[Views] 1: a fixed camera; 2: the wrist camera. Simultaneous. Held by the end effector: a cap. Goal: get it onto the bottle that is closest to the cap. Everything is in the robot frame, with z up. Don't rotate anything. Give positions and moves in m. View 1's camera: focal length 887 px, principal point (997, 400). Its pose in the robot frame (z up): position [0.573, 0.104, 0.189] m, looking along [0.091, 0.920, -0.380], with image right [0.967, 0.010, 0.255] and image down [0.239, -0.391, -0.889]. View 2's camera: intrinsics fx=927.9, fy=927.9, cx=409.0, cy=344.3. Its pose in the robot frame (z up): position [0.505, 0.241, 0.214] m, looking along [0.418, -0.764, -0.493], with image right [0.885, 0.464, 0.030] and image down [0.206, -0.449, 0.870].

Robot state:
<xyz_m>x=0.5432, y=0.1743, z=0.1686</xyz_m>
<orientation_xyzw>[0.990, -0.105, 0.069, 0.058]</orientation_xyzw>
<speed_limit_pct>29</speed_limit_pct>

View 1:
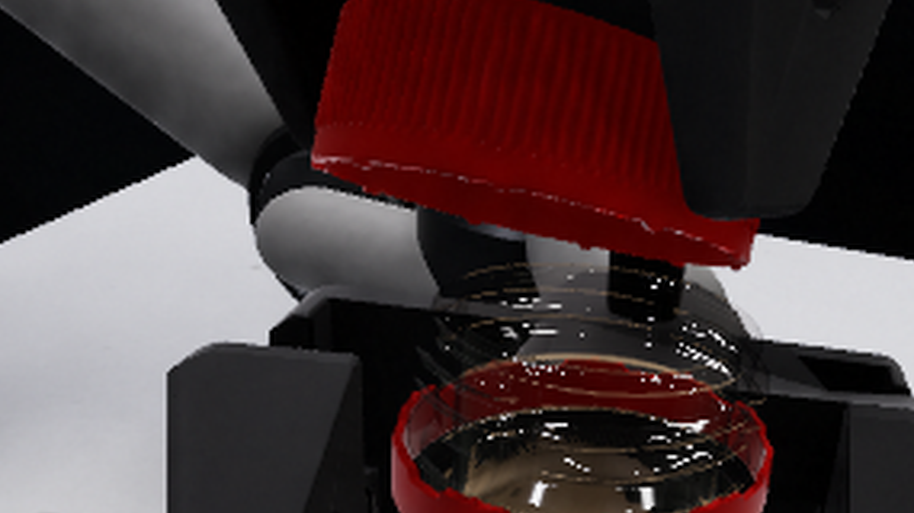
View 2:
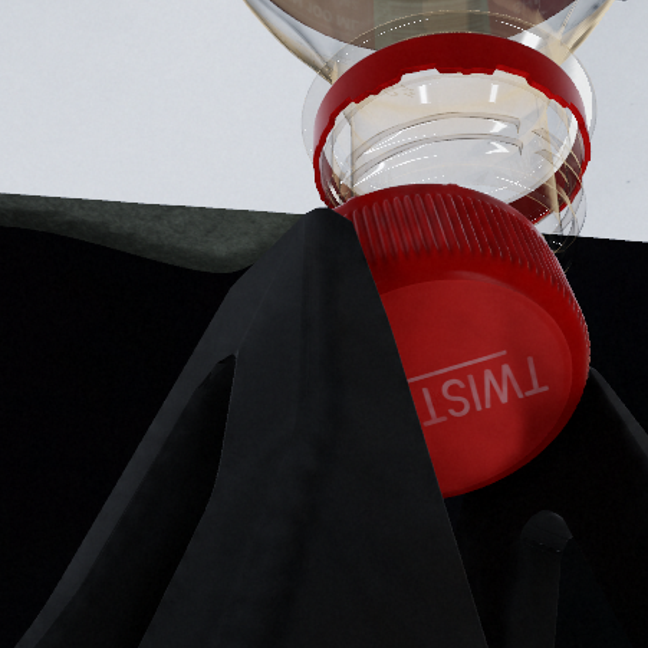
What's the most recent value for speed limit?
29%

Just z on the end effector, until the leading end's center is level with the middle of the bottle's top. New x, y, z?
x=0.5432, y=0.1743, z=0.1617

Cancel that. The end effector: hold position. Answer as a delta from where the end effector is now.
x=0.0000, y=0.0000, z=0.0000
